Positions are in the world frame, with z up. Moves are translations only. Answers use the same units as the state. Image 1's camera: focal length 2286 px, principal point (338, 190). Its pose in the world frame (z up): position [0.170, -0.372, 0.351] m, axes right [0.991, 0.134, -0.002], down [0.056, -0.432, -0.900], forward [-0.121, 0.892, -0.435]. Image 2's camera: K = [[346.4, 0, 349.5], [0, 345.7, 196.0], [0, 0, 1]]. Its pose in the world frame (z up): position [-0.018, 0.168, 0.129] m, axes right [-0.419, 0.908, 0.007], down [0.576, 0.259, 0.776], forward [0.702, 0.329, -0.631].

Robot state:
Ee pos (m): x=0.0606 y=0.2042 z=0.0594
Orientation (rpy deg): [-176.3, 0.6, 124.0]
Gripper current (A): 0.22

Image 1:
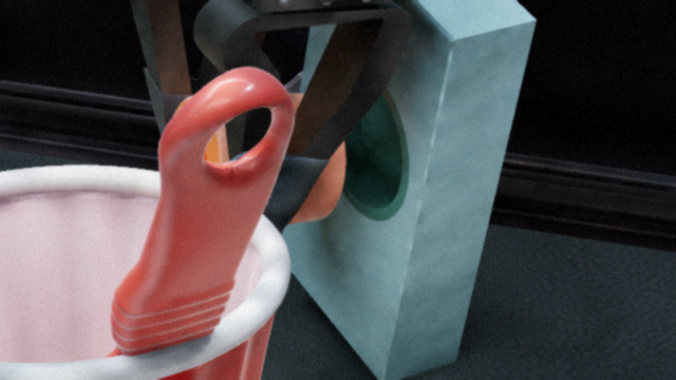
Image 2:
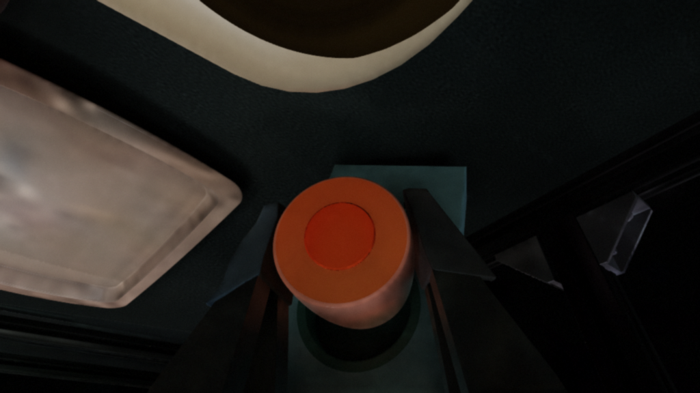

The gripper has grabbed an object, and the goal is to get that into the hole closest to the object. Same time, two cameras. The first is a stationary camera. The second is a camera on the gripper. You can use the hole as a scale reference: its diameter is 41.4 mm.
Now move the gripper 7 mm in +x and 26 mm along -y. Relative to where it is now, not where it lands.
x=0.0070 y=-0.0260 z=0.0000

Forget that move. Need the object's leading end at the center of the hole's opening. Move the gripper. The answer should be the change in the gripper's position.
x=0.0128 y=0.0044 z=0.0044
